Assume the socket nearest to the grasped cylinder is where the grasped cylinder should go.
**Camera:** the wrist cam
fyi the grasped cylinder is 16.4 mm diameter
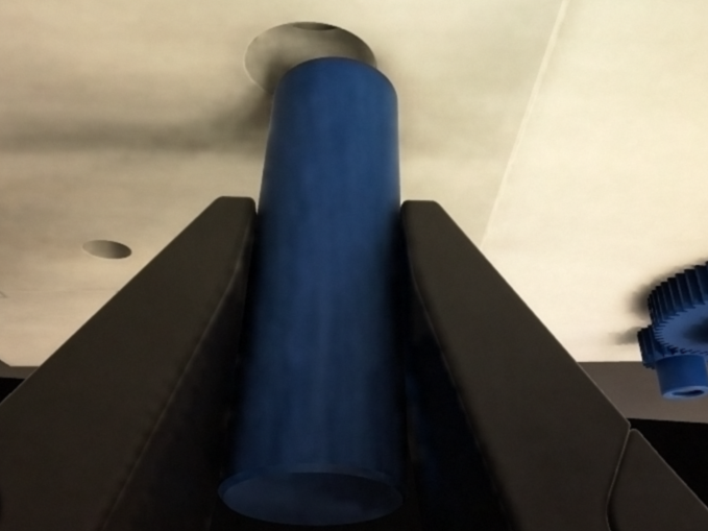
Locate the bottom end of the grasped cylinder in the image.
[336, 101]
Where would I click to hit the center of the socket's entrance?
[310, 66]
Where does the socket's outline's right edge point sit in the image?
[375, 70]
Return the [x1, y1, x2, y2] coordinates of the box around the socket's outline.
[244, 23, 375, 104]
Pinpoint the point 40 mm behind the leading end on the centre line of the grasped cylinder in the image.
[319, 397]
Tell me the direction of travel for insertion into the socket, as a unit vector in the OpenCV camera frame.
[-0.02, -0.84, 0.54]
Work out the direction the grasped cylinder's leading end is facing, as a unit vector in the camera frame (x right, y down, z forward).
[-0.01, -0.74, 0.67]
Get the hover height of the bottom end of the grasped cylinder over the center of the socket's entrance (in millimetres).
2.7 mm
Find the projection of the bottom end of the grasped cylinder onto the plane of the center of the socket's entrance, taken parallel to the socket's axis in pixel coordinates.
[336, 84]
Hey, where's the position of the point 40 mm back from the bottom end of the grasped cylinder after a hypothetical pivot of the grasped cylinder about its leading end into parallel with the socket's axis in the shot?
[326, 419]
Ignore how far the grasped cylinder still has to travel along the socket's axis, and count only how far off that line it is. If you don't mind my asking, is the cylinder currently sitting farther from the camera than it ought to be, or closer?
farther
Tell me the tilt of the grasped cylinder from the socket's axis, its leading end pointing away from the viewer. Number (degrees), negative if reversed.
10
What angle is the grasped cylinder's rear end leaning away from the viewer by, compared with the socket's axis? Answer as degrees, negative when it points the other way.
-10
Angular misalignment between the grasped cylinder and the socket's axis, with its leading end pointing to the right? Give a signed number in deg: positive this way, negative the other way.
1
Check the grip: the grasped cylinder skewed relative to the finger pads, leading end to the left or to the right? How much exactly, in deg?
Right, 1°
